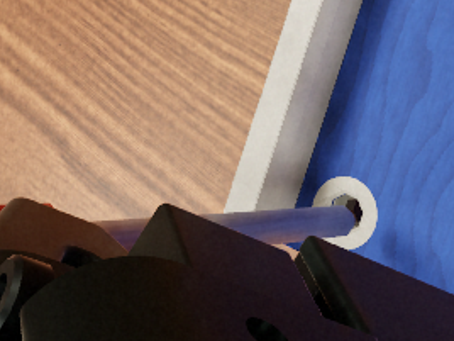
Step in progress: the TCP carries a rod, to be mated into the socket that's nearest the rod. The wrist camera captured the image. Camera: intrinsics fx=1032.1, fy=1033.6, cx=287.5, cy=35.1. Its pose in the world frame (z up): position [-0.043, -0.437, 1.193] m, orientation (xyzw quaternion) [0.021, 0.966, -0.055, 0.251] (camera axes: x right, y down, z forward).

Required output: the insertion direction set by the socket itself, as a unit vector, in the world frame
[0.00, 0.00, -1.00]
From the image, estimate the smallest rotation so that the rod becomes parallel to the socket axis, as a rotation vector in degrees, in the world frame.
[-1, 1, 0]
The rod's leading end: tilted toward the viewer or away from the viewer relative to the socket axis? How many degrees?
1.0° away
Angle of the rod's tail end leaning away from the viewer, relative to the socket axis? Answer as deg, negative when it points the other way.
-1.0
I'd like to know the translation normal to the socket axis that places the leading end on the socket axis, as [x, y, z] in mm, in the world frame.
[6.0, -1.1, 0.0]
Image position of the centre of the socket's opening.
(343,213)
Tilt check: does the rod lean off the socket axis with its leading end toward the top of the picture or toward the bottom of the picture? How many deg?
1.0° down
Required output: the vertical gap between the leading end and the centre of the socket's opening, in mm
10
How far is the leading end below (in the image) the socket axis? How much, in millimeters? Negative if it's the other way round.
2
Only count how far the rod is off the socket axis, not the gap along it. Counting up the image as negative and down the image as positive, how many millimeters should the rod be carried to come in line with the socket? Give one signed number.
-2 mm
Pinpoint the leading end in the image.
(349,220)
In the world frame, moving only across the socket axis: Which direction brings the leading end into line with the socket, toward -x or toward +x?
+x
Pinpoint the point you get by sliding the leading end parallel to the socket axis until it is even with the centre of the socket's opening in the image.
(366,217)
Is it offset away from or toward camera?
Toward
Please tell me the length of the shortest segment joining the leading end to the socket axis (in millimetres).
6
